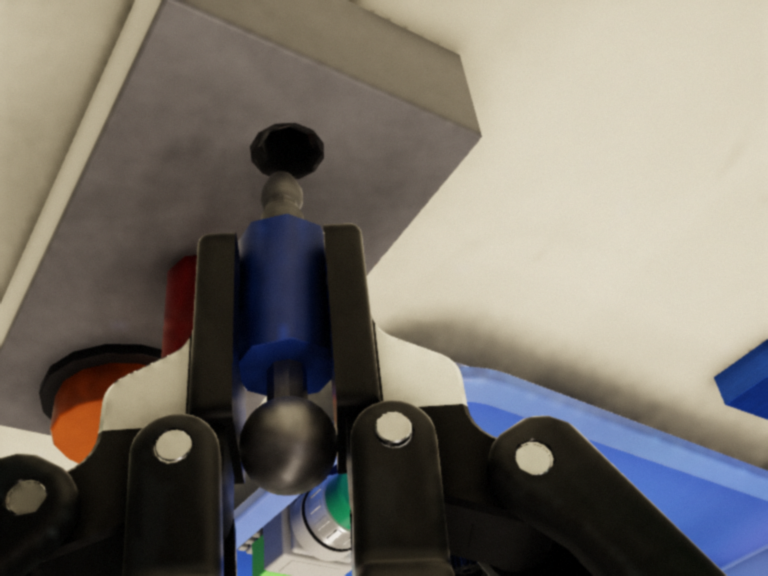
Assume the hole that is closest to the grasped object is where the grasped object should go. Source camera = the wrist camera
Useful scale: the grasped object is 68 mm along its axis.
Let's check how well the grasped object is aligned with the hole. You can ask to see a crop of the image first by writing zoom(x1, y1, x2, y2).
zoom(130, 60, 350, 280)
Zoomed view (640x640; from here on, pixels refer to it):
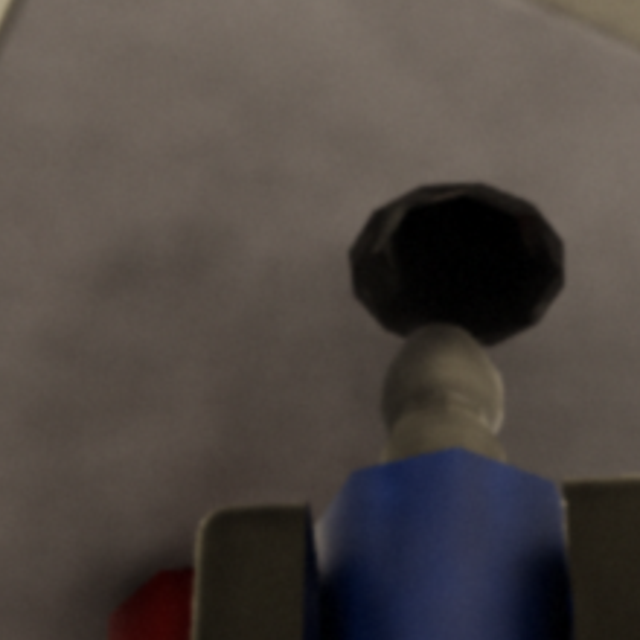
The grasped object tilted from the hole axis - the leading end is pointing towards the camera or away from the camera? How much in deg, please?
towards, 0.4 deg
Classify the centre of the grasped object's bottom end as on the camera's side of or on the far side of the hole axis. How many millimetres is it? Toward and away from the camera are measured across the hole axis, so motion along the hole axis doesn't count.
camera's side, 2.4 mm
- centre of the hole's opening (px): (457, 268)
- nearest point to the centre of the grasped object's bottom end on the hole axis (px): (463, 375)
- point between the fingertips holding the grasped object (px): (444, 601)
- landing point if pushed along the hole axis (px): (435, 242)
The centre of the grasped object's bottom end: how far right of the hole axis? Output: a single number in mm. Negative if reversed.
-1.5
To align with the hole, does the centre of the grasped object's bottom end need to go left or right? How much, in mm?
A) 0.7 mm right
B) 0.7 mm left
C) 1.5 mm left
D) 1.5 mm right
D
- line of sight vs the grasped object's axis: 42.0 deg
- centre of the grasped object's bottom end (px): (440, 349)
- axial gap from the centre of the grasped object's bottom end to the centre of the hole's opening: 11.2 mm
